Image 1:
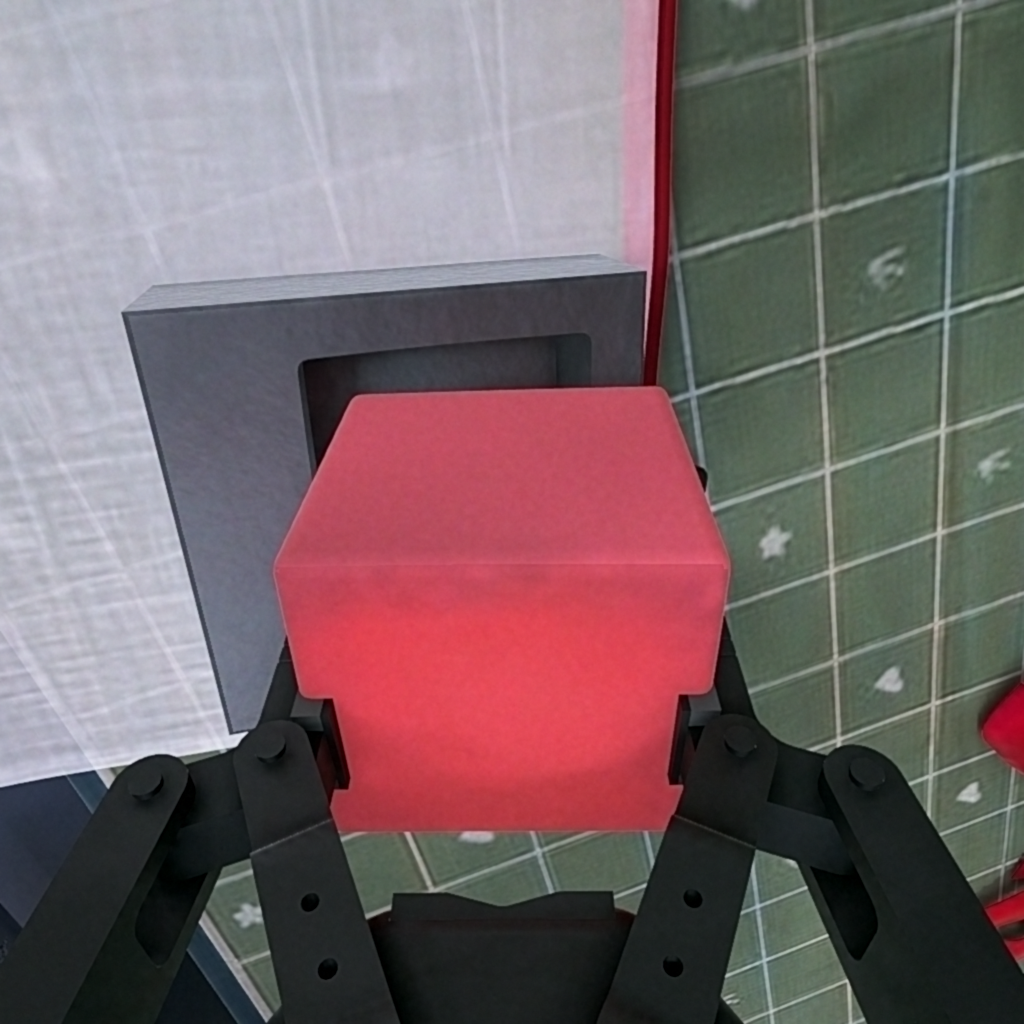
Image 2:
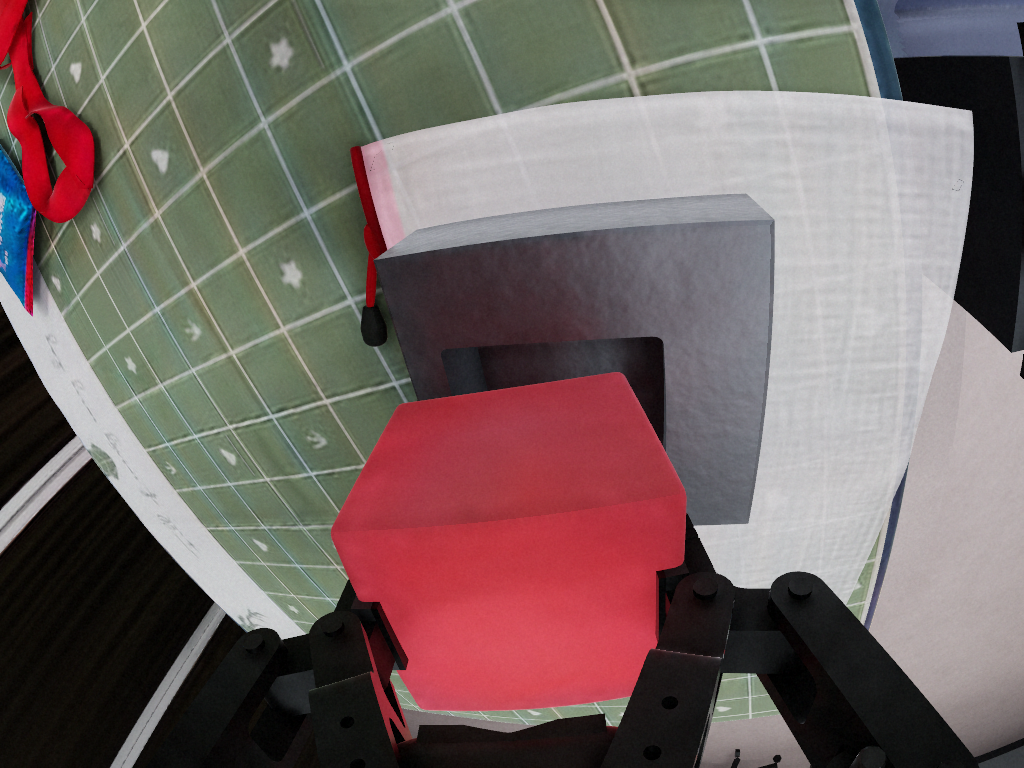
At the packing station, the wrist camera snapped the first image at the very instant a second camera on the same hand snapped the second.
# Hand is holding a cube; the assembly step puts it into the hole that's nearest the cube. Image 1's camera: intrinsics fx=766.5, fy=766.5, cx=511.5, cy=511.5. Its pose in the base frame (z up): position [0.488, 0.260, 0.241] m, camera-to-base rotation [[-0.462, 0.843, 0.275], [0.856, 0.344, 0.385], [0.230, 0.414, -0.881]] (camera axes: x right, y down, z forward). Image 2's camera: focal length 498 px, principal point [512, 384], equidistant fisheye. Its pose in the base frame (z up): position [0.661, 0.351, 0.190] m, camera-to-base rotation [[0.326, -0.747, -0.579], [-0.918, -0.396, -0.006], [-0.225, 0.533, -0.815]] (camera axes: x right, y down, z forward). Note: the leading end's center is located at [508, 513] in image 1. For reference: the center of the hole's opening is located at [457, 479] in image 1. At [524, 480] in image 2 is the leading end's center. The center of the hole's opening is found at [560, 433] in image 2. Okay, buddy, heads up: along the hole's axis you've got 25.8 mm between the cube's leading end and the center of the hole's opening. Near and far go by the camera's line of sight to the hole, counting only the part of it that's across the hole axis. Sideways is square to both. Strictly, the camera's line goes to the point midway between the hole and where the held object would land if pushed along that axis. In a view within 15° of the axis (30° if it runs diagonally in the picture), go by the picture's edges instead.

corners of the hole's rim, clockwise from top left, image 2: [438, 349], [663, 335], [666, 504], [484, 502]

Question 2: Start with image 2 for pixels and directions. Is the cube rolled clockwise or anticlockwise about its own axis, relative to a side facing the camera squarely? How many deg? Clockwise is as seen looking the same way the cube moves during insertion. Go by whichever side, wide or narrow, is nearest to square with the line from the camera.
8 degrees anticlockwise

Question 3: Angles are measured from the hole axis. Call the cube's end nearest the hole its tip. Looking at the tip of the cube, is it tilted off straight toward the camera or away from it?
Away

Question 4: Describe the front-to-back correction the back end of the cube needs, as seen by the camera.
Leaning away from the camera

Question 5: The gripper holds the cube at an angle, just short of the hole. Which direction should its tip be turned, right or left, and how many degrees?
Right, 10 degrees

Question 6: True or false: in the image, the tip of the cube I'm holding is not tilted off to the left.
False
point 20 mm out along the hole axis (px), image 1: [470, 509]
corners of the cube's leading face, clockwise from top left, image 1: [346, 388], [664, 383], [640, 616], [381, 618]
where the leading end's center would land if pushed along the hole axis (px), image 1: [487, 475]
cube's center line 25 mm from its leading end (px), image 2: [524, 526]

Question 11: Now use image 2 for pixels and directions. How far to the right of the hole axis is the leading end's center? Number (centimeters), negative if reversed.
-0.80

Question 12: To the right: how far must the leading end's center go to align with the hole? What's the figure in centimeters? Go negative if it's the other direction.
0.80
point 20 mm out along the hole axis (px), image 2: [552, 468]

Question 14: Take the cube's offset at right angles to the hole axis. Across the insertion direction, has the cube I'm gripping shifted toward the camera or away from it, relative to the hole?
It has shifted away from the camera.
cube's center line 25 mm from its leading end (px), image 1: [507, 576]
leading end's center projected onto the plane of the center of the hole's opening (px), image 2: [538, 433]
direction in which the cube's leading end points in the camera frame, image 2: [0.02, -0.38, 0.93]
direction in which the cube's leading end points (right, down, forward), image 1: [0.00, -0.56, 0.83]
